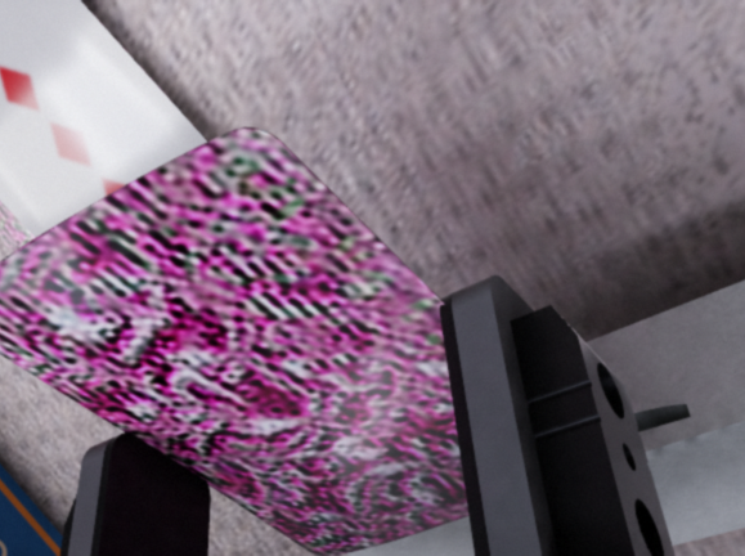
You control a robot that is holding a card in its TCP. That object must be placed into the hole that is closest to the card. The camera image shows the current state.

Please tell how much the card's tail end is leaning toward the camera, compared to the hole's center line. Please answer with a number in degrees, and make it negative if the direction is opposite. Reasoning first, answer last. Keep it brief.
If it were straight, the card would be seen about 37° from end-on
It's seen about 37° from end-on
Its tail end leans 37 - 37 = 0°
=> 0
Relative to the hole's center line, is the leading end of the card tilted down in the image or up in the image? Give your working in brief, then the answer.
Leading end at (454, 520)
50 mm back along its center line: (270, 379)
If it were straight, that would be at (258, 395)
The difference has a component of 19.9 px up in the image
At about 7.35 px/mm, that's 19.9 / 7.35 = 2.7 mm
Its tail end leans asin(2.7 / 50) = 3° that way, so its leading end points down in the image
=> down
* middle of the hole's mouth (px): (520, 457)
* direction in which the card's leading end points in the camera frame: [0.62, 0.54, 0.56]
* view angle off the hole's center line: 36°
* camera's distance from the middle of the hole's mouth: 16.6 cm
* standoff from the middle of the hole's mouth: 9.8 mm
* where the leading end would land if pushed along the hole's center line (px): (484, 538)
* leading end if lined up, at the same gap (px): (492, 436)
